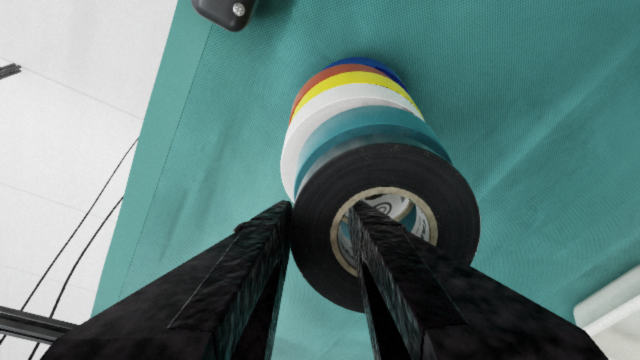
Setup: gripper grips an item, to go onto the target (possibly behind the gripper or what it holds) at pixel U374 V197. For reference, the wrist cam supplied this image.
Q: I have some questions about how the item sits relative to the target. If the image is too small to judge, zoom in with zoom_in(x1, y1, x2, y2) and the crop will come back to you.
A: zoom_in(230, 0, 540, 310)
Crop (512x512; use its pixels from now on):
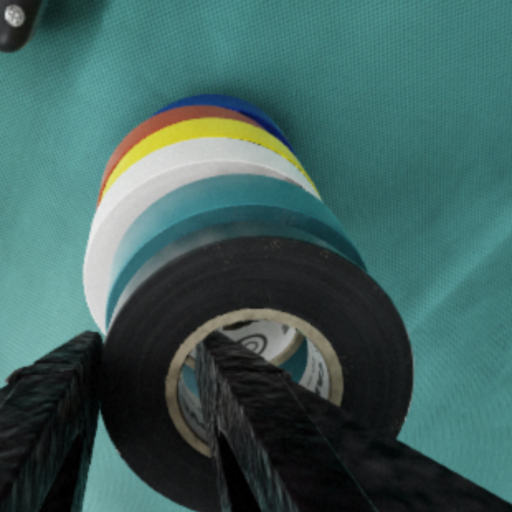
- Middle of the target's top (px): [237, 326]
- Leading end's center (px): [242, 355]
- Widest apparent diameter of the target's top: 271 px
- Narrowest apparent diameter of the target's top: 213 px
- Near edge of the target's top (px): [211, 206]
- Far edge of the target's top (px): [258, 417]
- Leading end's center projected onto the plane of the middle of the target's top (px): [236, 327]
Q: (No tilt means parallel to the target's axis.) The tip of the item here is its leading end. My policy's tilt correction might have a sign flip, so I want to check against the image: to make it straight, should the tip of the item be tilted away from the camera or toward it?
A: The tip should be tilted toward the camera.
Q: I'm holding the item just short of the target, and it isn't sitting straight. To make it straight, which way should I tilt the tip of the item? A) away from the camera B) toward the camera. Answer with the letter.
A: B
